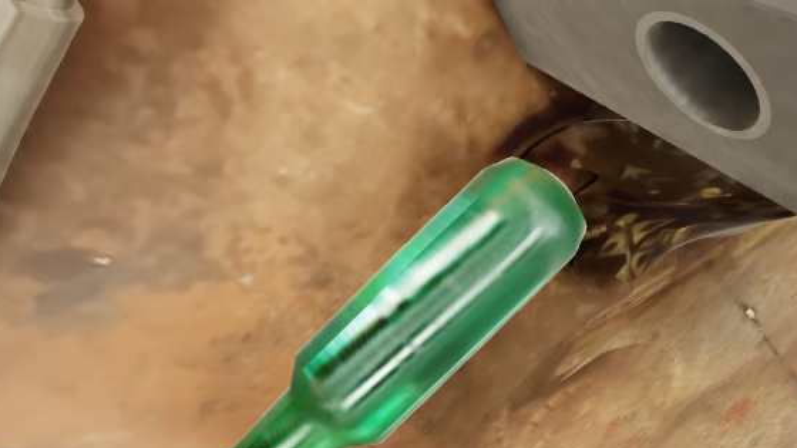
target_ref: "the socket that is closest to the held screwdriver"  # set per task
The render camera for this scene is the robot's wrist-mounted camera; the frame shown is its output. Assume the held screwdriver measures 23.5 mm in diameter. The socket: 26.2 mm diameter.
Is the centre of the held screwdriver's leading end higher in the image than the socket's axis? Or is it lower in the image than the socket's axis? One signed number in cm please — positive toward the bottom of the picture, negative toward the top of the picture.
-0.3
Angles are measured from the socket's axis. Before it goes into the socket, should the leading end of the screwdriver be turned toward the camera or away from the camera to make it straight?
toward
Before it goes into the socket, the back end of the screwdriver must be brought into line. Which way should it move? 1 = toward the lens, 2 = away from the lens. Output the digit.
2
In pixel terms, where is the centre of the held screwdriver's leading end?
(556, 185)
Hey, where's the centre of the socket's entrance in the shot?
(698, 77)
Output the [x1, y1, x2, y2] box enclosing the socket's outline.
[644, 21, 760, 130]
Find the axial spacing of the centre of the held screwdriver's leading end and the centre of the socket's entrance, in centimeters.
3.2 cm
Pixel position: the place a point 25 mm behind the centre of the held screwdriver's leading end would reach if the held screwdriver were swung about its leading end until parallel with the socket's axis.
(458, 274)
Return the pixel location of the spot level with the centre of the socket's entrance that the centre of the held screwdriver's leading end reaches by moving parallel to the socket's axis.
(687, 67)
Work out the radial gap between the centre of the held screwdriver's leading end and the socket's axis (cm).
0.3 cm
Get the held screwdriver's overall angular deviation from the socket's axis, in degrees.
6 deg
